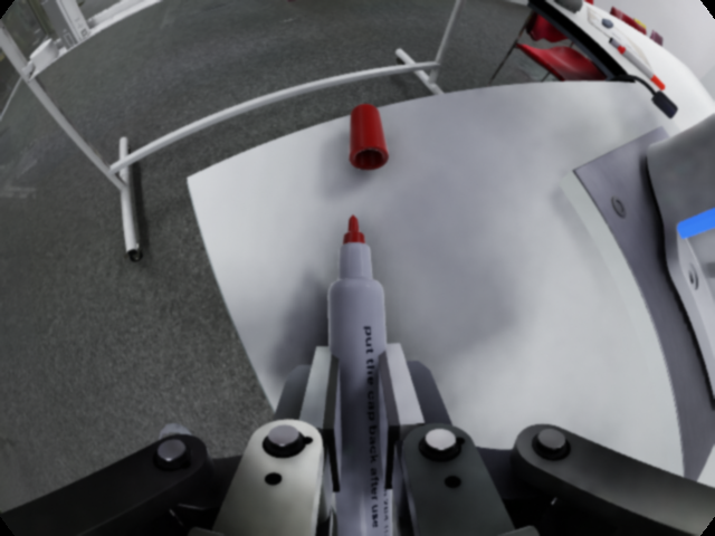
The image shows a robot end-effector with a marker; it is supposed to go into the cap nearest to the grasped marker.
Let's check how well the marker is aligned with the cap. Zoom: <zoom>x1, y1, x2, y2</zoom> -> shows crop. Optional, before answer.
<zoom>200, 110, 410, 320</zoom>
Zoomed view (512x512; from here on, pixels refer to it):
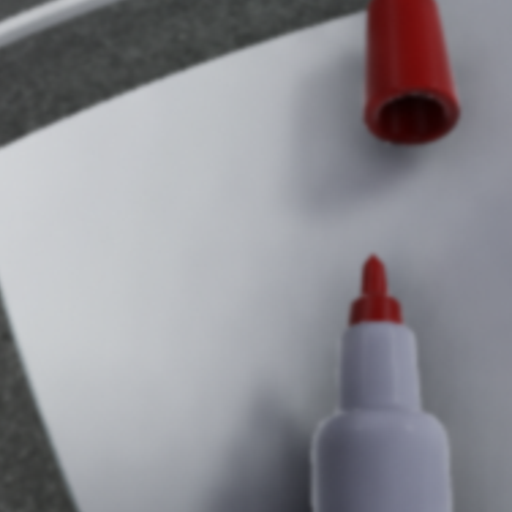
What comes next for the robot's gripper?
Move the marker 7.1 mm right and 6.7 mm farther from the camera. Then guide it straight in.
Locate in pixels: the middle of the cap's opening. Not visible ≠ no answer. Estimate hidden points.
(412, 119)
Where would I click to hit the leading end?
(373, 253)
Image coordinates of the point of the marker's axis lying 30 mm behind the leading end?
(380, 467)
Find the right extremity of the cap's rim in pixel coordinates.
(447, 117)
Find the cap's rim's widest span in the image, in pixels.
71 px
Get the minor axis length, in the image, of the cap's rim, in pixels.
43 px
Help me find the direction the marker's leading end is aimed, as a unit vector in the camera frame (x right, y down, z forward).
[-0.04, -0.95, 0.30]
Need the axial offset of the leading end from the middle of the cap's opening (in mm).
28.3 mm
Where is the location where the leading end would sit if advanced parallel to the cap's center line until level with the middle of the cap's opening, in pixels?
(366, 96)
